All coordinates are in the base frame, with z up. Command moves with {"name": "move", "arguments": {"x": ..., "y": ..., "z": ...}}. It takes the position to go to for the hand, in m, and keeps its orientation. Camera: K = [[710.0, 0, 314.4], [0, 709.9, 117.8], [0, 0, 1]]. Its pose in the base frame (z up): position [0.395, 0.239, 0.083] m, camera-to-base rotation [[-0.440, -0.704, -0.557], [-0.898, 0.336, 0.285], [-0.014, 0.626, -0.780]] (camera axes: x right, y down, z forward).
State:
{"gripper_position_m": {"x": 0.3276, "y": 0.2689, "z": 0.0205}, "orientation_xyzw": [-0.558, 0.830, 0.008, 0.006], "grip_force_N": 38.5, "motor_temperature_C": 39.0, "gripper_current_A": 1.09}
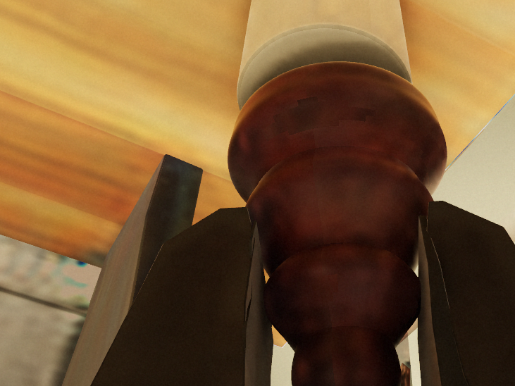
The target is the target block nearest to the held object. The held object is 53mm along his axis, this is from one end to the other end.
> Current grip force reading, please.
38.5 N

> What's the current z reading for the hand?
0.0205 m
